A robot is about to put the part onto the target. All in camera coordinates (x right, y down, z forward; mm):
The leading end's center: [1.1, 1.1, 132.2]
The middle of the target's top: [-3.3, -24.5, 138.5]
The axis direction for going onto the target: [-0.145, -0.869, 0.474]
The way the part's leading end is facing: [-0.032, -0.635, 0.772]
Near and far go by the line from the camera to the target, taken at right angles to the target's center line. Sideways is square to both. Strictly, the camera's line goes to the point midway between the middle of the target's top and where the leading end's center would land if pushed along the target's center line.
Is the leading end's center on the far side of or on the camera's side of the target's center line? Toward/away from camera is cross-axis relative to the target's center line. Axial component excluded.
Far side
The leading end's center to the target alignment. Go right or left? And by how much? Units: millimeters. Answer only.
0 mm
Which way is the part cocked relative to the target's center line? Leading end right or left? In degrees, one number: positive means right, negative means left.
4
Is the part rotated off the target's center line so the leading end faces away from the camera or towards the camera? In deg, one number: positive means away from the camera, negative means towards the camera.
22
